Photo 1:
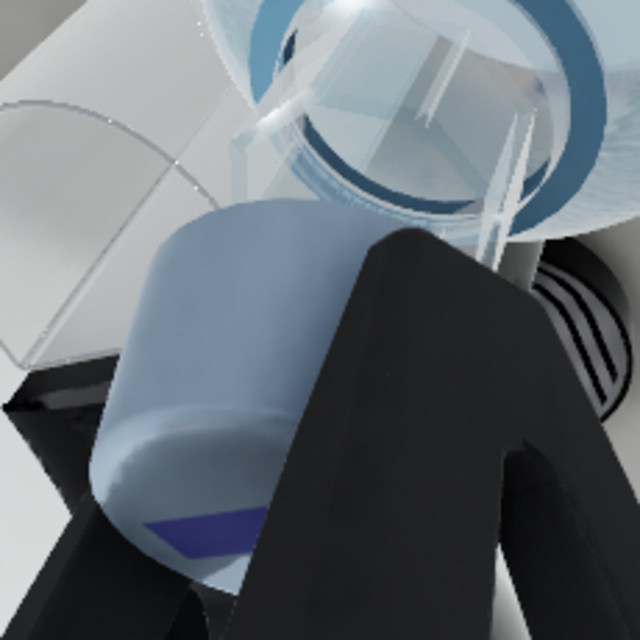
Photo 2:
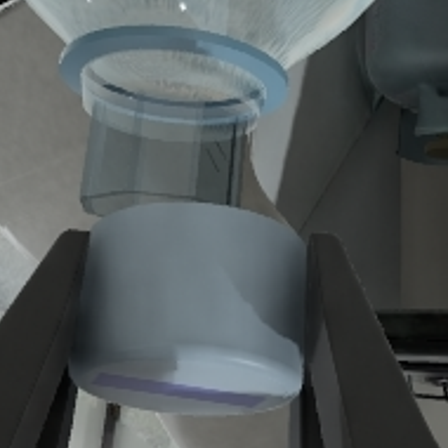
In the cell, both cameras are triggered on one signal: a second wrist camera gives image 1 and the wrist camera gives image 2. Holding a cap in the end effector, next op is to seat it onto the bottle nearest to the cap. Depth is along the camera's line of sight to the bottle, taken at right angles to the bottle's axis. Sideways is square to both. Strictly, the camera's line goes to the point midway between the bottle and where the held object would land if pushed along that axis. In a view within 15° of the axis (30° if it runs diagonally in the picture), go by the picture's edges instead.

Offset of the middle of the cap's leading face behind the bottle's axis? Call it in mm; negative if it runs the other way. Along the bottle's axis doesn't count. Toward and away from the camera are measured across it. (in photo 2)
-4.4

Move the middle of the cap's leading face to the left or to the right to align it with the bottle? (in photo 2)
left

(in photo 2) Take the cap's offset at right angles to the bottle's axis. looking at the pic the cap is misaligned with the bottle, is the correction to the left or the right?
to the left

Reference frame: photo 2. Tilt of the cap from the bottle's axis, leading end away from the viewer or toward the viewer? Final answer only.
away
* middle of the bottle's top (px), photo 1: (359, 217)
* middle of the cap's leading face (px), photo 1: (323, 331)
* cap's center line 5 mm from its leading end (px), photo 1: (312, 384)
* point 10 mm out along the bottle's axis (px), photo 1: (317, 300)
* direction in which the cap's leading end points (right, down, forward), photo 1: [0.15, -0.79, 0.60]
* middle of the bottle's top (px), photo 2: (160, 212)
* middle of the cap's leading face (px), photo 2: (197, 252)
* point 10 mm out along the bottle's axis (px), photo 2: (151, 286)
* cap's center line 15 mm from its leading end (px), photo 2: (187, 369)
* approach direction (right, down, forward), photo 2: [0.07, -0.93, 0.37]
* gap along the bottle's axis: 5.7 mm
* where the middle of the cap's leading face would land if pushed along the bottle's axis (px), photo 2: (202, 209)
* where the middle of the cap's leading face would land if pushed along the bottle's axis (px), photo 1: (345, 285)
